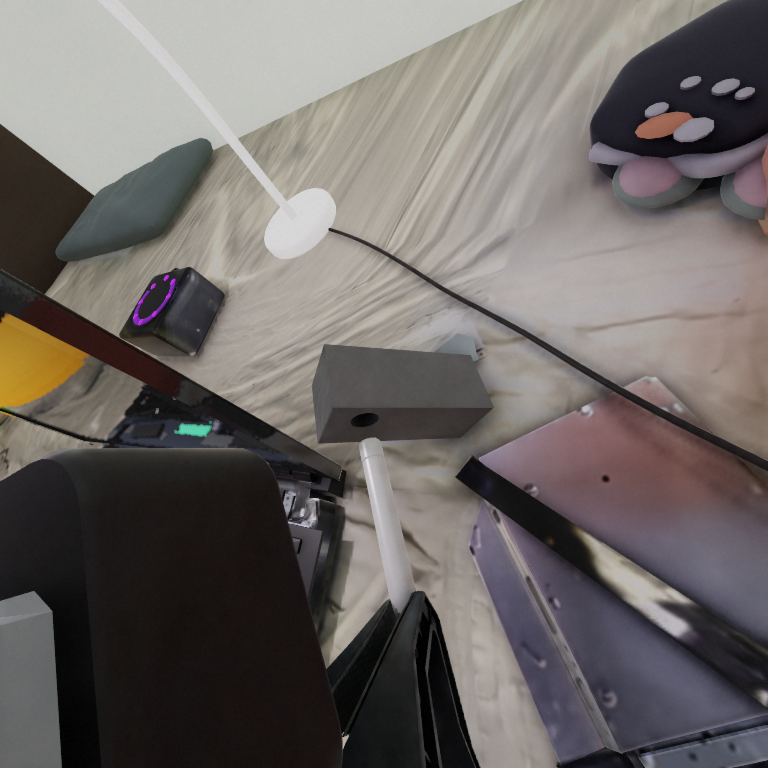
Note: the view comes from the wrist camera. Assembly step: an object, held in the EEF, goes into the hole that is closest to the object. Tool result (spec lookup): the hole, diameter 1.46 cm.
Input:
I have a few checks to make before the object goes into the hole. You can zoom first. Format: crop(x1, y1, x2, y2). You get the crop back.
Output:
crop(300, 380, 440, 520)
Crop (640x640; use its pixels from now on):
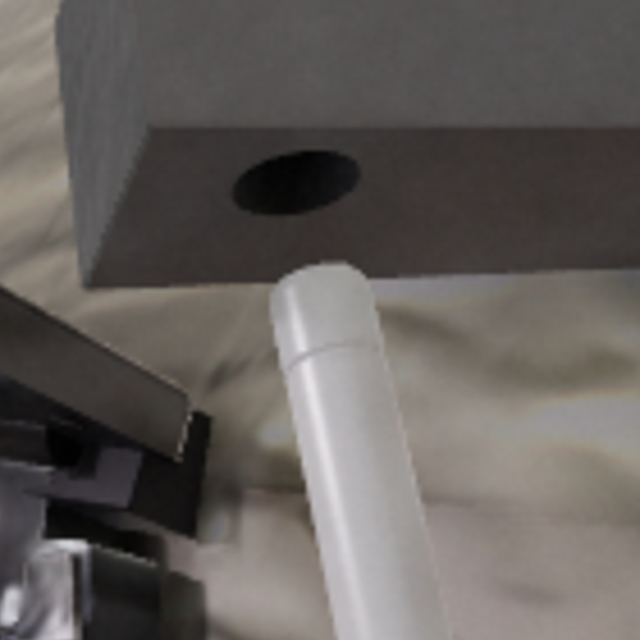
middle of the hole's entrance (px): (296, 184)
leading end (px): (315, 279)
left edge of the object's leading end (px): (267, 290)
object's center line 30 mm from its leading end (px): (379, 569)
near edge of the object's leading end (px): (312, 260)
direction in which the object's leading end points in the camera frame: [-0.22, -0.82, 0.52]
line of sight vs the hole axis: 62 deg
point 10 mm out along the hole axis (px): (312, 264)
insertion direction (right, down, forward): [-0.20, -0.82, 0.54]
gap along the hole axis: 14.0 mm
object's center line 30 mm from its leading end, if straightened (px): (373, 569)
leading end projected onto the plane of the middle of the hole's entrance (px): (293, 163)
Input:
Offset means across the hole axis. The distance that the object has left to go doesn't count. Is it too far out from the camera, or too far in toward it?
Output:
Too far in toward the camera, 5.0 mm.
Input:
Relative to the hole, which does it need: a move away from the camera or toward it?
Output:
away
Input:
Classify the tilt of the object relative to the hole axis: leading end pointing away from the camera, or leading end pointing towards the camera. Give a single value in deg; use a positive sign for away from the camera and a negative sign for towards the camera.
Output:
-1
